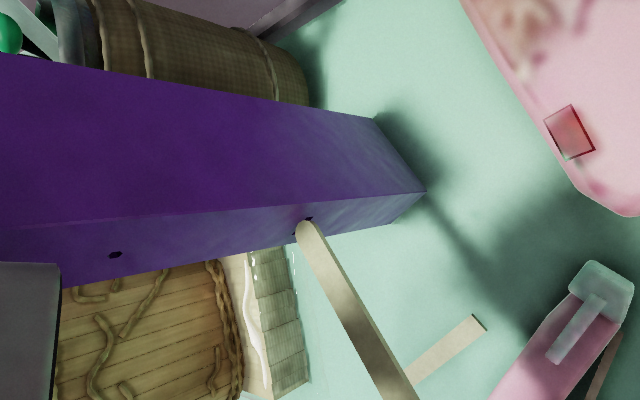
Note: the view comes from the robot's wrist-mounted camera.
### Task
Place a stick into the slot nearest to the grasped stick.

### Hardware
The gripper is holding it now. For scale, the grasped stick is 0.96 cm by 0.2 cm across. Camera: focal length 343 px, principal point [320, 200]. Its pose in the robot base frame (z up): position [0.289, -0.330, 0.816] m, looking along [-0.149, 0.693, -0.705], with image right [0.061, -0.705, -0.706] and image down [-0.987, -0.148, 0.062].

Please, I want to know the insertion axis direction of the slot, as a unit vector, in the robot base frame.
[0.69, 0.73, 0.00]
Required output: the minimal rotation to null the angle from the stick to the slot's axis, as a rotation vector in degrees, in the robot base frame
[0, 0, 0]
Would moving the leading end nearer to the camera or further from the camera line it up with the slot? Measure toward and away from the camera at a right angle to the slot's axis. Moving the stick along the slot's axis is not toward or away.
Further
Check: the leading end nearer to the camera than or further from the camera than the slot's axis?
Nearer
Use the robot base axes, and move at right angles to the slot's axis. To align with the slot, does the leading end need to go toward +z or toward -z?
-z
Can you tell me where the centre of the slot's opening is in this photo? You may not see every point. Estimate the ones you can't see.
[302, 225]
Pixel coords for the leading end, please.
[300, 222]
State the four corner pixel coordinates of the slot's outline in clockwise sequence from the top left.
[306, 217], [313, 216], [298, 233], [291, 235]
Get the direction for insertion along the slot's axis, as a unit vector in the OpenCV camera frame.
[-0.47, -0.79, 0.40]
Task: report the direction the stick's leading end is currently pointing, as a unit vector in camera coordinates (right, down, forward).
[-0.48, -0.78, 0.40]
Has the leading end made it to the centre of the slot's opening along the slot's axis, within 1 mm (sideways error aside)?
Yes
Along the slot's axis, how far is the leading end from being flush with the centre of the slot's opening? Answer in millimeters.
0.6 mm
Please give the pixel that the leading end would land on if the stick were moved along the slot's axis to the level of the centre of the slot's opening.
[300, 221]
